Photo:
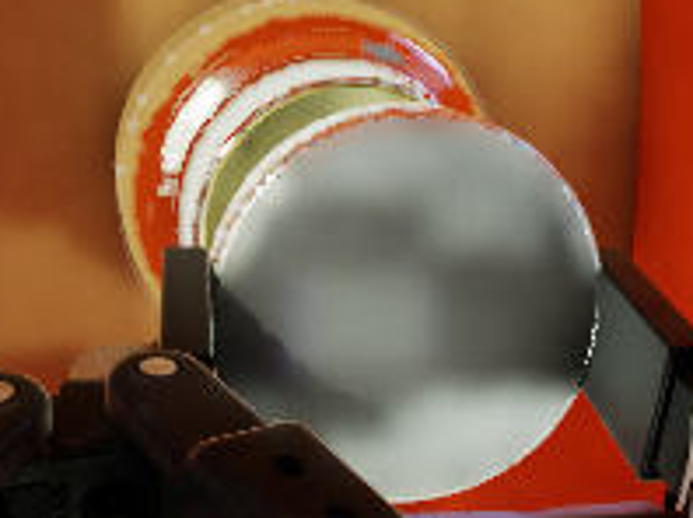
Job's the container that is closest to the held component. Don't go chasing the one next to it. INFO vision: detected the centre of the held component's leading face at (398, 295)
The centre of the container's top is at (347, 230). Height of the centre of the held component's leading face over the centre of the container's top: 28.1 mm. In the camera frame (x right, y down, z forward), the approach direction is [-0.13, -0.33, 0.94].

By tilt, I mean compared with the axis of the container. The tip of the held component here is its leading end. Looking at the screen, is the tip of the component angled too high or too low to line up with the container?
Too low

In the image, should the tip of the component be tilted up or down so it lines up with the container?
up

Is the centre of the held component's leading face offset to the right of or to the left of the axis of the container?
right

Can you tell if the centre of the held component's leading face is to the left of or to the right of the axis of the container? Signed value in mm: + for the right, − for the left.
+1

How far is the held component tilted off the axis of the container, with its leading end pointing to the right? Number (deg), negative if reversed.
+8

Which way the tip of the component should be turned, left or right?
It should be turned to the left.
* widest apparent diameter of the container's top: 308 px
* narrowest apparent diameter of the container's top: 282 px
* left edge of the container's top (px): (191, 236)
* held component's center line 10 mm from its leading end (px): (409, 310)
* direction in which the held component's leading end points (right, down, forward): [0.00, -0.19, 0.98]
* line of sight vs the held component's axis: 17°
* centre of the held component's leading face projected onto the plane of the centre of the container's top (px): (353, 242)
